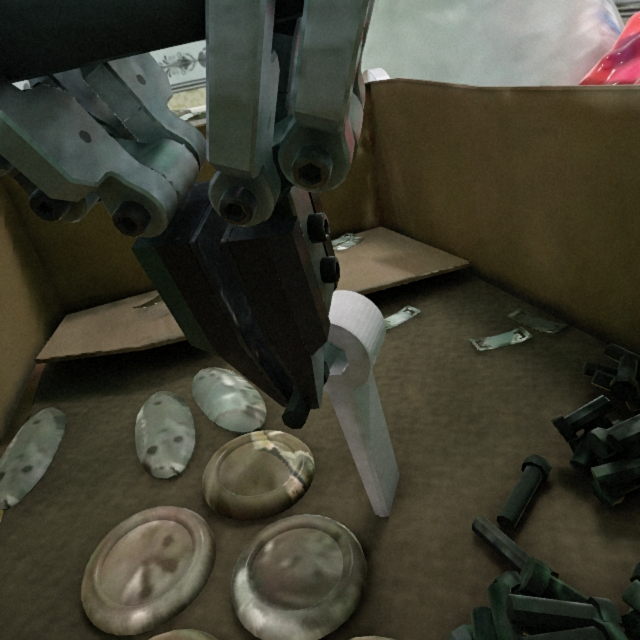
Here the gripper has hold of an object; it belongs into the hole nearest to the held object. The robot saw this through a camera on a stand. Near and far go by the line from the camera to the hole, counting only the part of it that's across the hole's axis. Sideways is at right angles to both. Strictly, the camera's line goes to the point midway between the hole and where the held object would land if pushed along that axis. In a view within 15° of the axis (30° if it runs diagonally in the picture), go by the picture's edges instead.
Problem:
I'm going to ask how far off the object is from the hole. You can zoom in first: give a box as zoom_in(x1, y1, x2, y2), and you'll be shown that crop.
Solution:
zoom_in(230, 280, 390, 440)
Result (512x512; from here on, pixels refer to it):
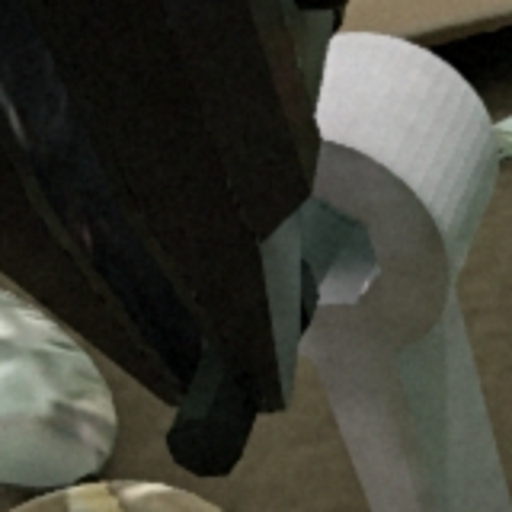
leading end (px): [268, 285]
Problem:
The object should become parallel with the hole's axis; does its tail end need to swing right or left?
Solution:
left
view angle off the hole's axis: 40 deg
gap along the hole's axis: 7 mm
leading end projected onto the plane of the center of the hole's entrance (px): [294, 240]
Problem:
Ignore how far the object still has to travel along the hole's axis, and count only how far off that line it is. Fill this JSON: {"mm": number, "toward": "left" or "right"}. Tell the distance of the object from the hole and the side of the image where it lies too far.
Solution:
{"mm": 2, "toward": "left"}
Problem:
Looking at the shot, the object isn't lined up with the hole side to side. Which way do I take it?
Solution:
Right
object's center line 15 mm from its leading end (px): [224, 394]
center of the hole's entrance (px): [315, 253]
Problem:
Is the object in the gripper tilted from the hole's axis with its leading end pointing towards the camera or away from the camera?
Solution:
away
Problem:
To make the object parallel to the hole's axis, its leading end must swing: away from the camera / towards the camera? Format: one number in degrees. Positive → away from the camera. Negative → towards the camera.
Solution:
-4
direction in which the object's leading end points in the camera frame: [0.22, -0.49, 0.85]
